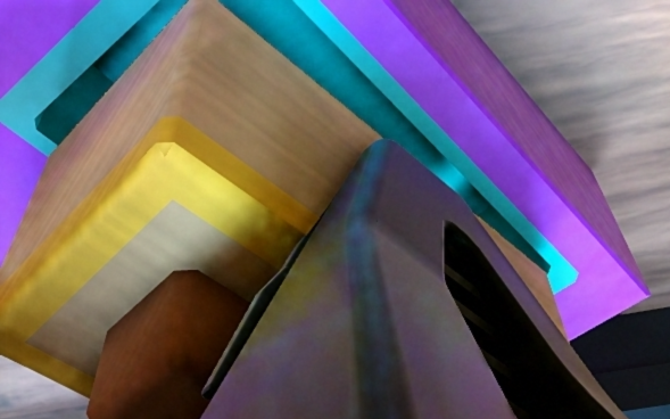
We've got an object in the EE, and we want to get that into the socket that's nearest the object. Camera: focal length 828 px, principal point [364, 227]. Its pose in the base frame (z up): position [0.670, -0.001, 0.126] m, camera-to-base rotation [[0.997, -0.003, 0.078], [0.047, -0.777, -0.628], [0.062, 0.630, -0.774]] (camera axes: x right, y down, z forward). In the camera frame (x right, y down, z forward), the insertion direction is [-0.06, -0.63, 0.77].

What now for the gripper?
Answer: Roll the object 5° clockwise, as seen from its rear end. Then push it straight in.

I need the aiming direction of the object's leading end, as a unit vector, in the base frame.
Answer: [0.01, 0.00, -1.00]

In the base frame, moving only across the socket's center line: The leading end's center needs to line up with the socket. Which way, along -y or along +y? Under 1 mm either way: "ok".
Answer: ok

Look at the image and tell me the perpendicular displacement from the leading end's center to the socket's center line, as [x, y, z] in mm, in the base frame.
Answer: [0.1, 0.1, 0.0]

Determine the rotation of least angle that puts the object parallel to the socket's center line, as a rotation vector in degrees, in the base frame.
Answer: [0, 1, 0]
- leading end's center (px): [316, 218]
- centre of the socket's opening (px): [316, 203]
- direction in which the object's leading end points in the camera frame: [-0.05, -0.63, 0.78]
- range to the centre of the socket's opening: 11.5 cm
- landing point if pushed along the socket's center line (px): [315, 204]
